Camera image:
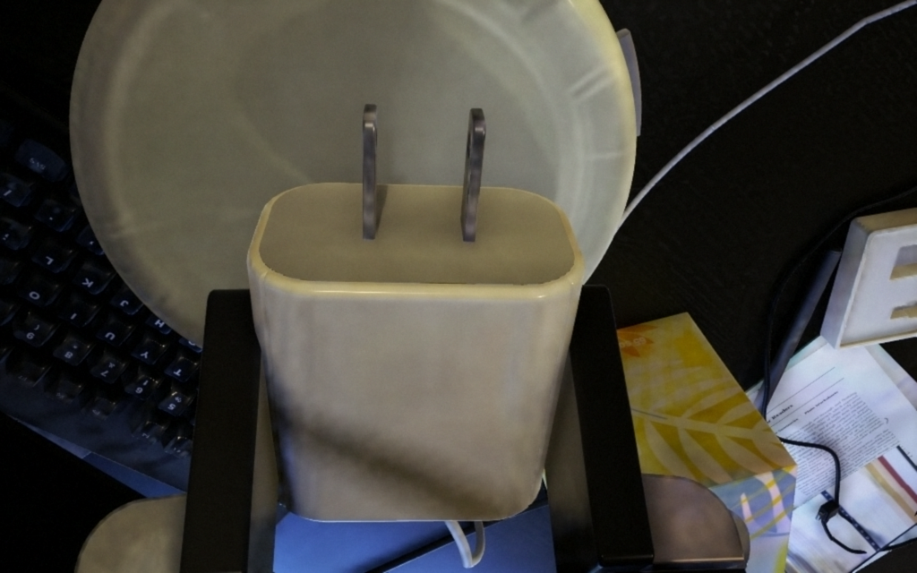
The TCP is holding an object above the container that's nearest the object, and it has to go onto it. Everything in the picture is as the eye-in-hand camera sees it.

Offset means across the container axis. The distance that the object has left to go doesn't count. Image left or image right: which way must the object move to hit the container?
Image left
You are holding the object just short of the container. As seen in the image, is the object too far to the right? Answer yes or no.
Yes
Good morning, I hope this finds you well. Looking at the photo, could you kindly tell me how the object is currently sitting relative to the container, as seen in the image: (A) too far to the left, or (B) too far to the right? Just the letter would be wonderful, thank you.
B
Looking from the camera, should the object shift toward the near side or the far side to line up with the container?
Near side
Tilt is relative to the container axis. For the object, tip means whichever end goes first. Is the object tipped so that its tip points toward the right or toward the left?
Its tip points toward the right.
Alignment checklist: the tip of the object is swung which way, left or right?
right
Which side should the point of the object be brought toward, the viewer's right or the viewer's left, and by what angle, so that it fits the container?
The viewer's left, 5°
